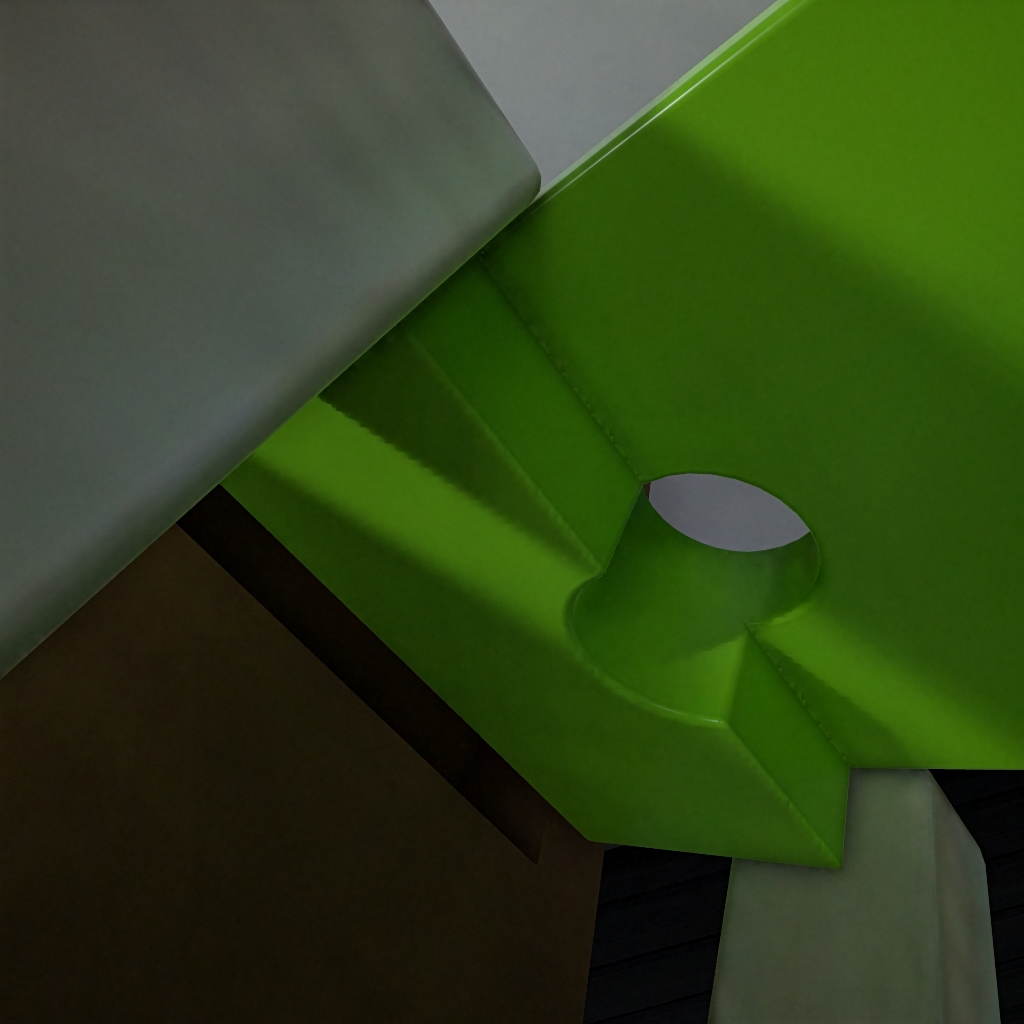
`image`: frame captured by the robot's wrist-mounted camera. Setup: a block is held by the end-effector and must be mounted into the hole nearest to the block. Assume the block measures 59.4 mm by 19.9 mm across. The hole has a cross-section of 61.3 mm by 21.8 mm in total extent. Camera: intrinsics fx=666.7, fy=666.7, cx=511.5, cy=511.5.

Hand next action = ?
Swing the block's rear end 5° toward the top of the picture and 12° away from the viewer, pivoting on its leading end. Shift the block 1.9 mm toward the viewer. Then push it straight in.
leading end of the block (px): (467, 612)
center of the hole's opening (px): (408, 630)
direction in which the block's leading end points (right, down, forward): [-0.69, 0.25, 0.68]
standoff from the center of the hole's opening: 7.5 mm
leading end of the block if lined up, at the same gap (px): (456, 612)
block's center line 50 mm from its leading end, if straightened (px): (977, 422)
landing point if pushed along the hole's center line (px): (419, 630)
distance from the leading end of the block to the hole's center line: 2.0 mm
